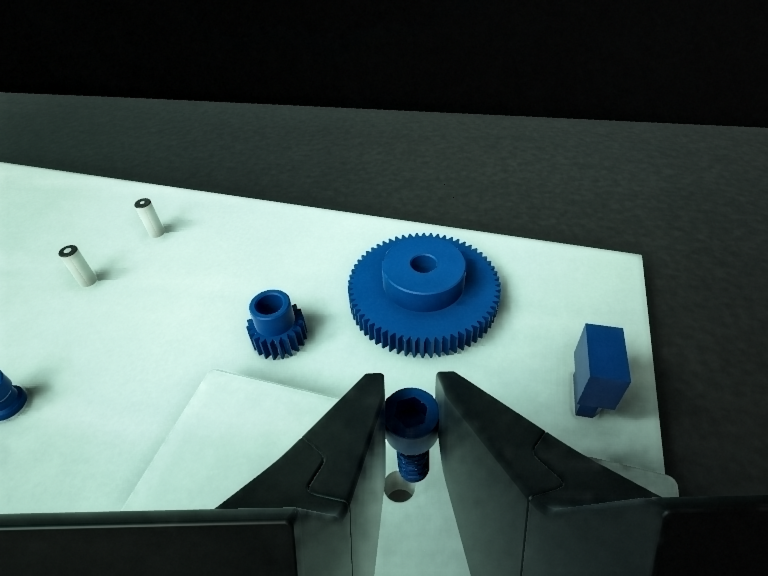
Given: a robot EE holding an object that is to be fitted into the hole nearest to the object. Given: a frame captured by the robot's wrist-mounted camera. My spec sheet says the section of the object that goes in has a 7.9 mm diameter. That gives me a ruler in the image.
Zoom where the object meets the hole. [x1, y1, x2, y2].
[340, 370, 520, 550]
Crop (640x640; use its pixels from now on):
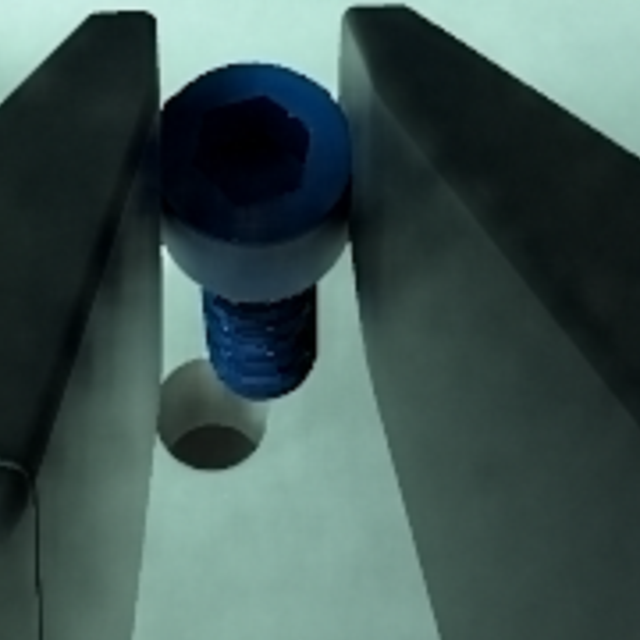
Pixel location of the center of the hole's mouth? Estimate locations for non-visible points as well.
[211, 411]
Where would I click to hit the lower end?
[262, 345]
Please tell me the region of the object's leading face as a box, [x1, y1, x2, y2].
[206, 292, 317, 400]
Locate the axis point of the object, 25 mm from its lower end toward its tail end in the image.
[253, 171]
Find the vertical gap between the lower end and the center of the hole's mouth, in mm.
19.0 mm
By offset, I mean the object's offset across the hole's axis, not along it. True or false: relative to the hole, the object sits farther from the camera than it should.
False
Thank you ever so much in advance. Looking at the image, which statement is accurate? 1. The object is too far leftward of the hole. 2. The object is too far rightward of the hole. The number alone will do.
2
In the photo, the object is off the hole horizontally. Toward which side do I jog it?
The left side
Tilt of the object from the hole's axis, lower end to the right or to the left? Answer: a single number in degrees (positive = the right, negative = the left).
+1.3
